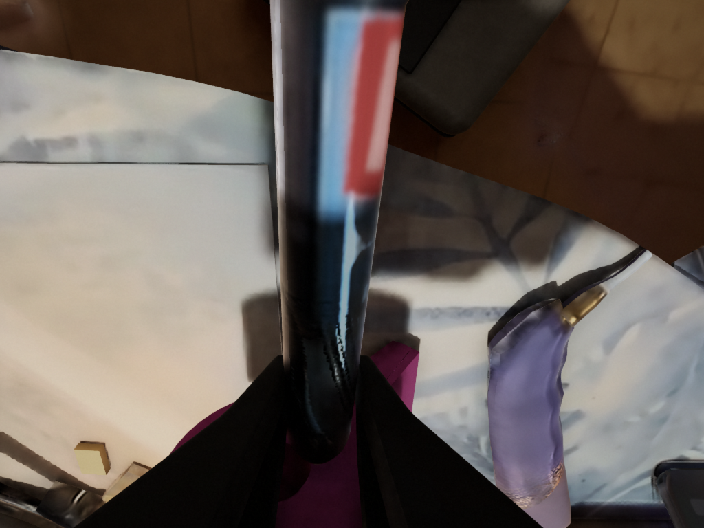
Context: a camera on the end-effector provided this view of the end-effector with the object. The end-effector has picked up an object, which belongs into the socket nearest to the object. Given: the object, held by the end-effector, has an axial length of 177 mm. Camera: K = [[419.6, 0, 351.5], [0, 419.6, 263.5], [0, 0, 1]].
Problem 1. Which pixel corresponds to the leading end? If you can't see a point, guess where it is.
(317, 440)

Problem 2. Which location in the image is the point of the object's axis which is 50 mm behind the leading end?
(320, 304)

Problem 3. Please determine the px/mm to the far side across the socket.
2.9

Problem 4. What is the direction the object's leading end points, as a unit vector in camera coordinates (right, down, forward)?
[-0.06, 0.83, 0.55]

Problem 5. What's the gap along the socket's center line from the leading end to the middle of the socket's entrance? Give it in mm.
12.0 mm

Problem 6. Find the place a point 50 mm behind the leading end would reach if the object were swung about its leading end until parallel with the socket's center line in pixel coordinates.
(317, 286)

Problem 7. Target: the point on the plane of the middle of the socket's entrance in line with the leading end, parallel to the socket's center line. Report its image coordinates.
(317, 469)

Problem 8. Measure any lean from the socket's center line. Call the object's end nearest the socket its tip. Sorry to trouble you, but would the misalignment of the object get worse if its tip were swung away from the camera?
Yes

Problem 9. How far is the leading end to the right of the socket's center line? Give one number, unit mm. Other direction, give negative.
11.8

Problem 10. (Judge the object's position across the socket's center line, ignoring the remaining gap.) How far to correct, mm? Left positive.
11.8 mm

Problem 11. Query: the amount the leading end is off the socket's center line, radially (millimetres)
11.9 mm
